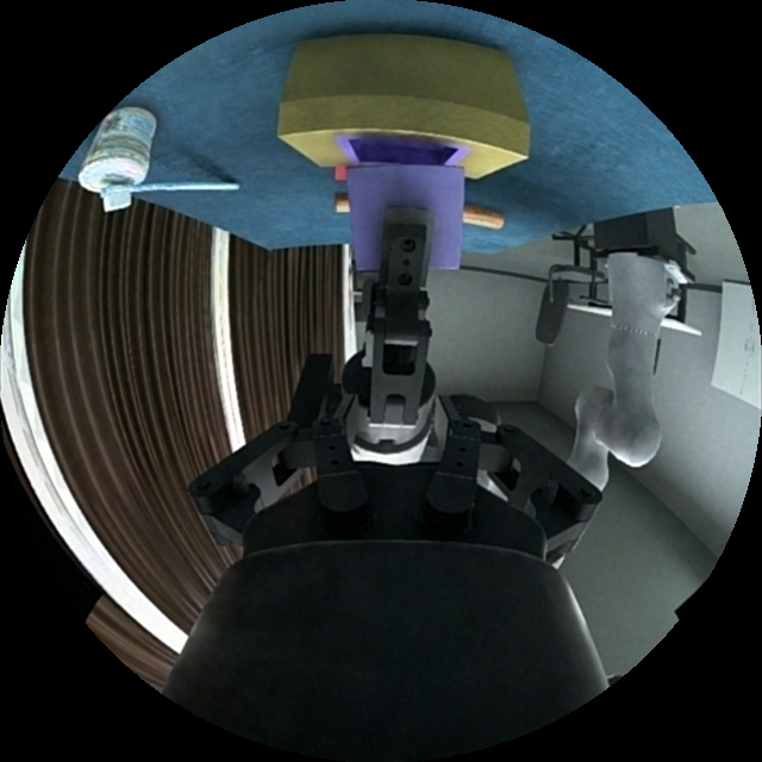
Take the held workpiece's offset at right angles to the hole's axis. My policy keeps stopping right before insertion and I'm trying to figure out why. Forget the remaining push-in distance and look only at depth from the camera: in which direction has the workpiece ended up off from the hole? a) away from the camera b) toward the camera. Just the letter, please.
b
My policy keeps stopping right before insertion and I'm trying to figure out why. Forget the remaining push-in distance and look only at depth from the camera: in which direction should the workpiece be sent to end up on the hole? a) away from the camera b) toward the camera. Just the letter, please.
a
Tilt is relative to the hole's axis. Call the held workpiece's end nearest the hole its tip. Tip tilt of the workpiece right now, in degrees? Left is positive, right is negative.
+6.0°
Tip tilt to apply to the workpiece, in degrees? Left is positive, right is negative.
-6.0°
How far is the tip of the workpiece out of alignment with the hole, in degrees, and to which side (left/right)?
6.0 degrees, left
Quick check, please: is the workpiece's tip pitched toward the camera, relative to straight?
Yes
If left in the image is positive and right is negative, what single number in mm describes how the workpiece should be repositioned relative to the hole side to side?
+1.0 mm
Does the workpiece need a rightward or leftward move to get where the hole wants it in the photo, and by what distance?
Leftward, 1.0 mm
